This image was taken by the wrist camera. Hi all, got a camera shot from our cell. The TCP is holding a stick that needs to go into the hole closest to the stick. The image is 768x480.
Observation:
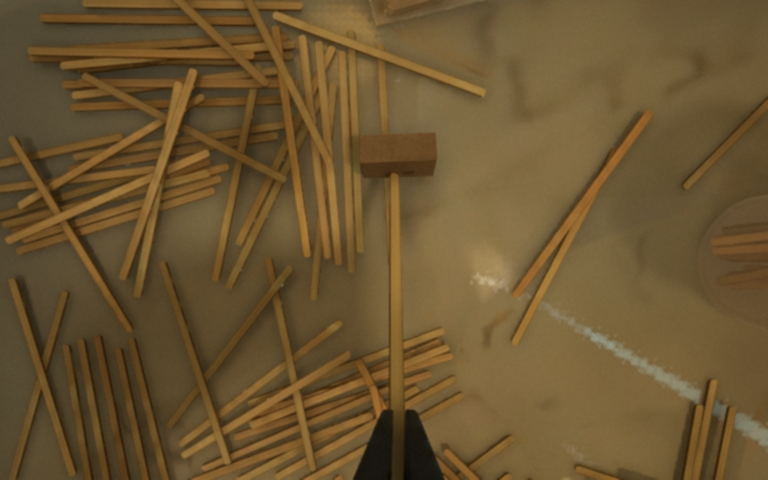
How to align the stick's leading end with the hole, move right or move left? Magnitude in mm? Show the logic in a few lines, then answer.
Leading end at [394, 174], hole at [408, 172]
Gap along the axis ≈ 2.7 mm
Pushed straight in, it lands at [394, 169]
Its miss has a component of 14.1 px left
Scale that way ≈ 1.91 px/mm
Offset = 14.1 / 1.91 = 7.4 mm
Answer: right, 7.4 mm
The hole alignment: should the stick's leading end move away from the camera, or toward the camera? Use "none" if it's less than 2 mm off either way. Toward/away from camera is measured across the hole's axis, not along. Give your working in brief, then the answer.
Leading end at [394, 174], hole at [408, 172]
Gap along the axis ≈ 2.7 mm
Pushed straight in, it lands at [394, 169]
Its miss has a component of 3.8 px toward the camera
Scale that way ≈ 0.82 px/mm
Offset = 3.8 / 0.82 = 4.6 mm
Answer: away
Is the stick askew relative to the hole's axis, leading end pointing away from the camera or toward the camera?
away
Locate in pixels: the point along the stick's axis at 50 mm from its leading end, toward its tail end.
[395, 251]
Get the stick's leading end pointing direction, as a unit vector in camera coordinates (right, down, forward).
[0.01, -0.78, 0.63]
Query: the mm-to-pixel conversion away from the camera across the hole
0.8
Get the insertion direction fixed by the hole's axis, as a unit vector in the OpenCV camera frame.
[-0.03, -0.97, 0.24]
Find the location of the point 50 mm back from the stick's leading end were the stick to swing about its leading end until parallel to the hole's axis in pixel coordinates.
[398, 270]
